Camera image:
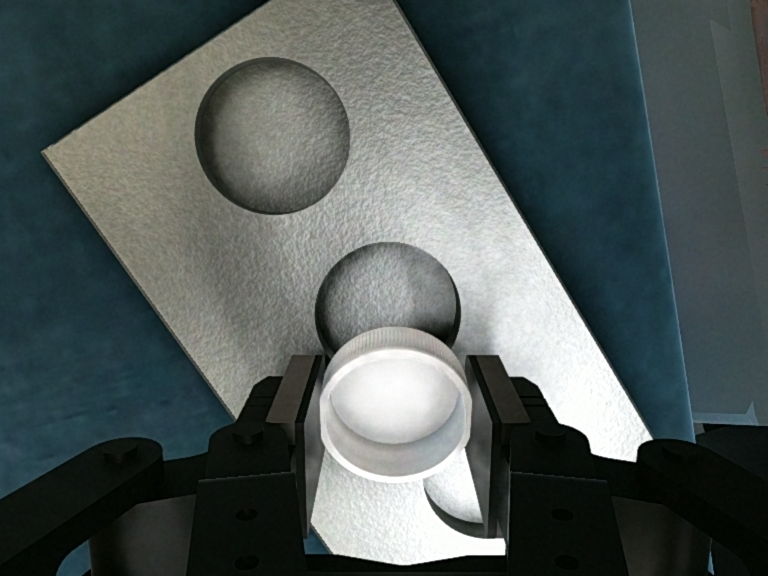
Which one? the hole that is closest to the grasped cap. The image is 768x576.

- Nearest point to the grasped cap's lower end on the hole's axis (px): (389, 319)
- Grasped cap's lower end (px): (394, 386)
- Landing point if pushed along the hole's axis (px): (393, 379)
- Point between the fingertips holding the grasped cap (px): (395, 407)
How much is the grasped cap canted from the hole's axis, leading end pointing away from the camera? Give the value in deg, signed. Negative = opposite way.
-12
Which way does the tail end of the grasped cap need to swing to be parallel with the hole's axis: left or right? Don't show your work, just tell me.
Right
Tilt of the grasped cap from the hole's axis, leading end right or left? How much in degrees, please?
Right, 6 degrees
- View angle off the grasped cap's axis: 31 degrees
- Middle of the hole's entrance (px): (388, 314)
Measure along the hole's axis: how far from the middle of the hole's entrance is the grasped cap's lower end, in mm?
Can't tell exactly from nearly end-on: about 0 to 9 mm. A look from the side would help.
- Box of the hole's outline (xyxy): [314, 241, 461, 385]
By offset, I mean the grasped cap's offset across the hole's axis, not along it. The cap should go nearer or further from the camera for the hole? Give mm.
Nearer, 15.0 mm.
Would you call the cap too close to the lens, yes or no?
No
